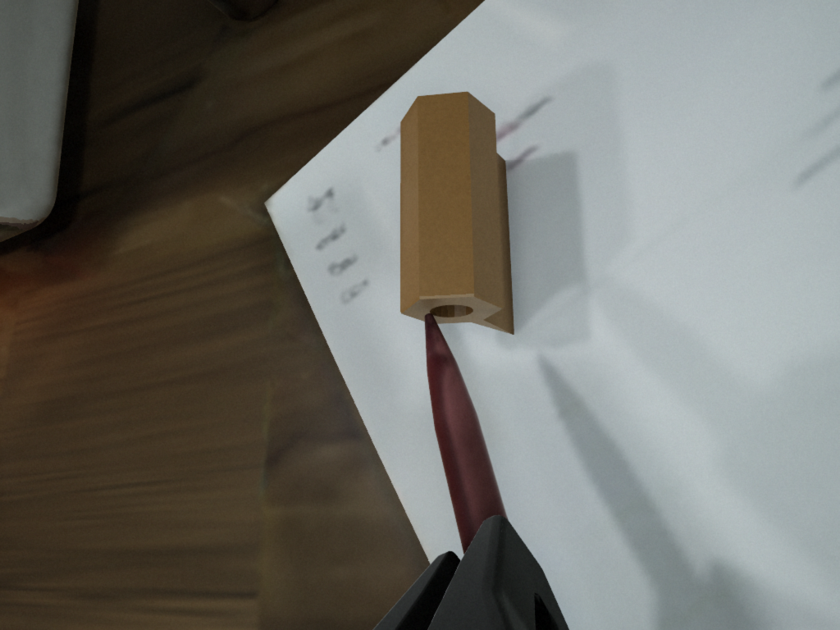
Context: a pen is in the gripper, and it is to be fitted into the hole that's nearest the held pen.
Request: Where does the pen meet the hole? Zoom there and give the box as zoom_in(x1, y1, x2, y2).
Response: zoom_in(340, 260, 540, 460)
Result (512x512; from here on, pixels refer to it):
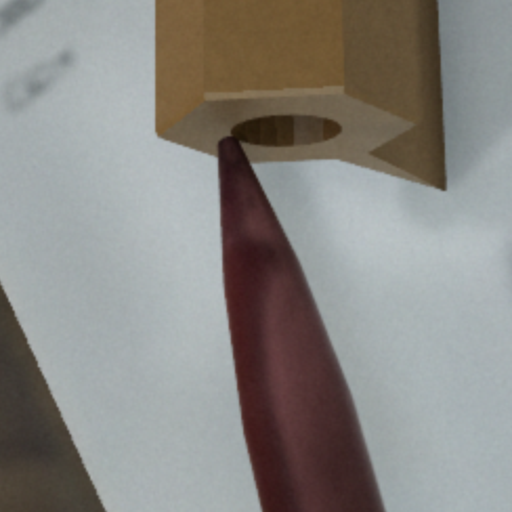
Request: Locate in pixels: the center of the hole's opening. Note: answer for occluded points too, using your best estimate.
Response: (286, 131)
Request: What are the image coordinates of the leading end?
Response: (226, 139)
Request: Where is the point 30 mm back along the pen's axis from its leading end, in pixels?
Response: (298, 416)
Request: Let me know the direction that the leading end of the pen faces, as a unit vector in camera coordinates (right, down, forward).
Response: [-0.18, -0.73, 0.66]
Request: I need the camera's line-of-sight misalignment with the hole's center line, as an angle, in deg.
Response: 73°
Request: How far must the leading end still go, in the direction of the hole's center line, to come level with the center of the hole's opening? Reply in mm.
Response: 1.6 mm
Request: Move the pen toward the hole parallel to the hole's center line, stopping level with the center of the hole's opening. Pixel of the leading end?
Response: (226, 123)
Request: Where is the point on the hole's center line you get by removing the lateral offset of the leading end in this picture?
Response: (286, 147)
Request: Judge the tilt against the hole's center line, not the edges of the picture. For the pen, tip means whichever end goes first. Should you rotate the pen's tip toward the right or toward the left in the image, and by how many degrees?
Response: Toward the right, 11°
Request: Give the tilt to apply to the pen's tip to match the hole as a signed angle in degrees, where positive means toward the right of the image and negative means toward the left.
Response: +11°
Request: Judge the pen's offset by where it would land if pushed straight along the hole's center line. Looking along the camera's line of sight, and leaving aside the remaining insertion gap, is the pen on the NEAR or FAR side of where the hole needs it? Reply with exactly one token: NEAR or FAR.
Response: NEAR
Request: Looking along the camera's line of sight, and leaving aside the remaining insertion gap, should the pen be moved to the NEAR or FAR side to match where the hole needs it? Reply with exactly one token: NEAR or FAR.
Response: FAR
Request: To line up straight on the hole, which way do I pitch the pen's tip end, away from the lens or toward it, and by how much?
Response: Toward the lens, 25°
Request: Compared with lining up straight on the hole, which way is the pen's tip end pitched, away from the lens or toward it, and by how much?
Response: Away from the lens, 25°
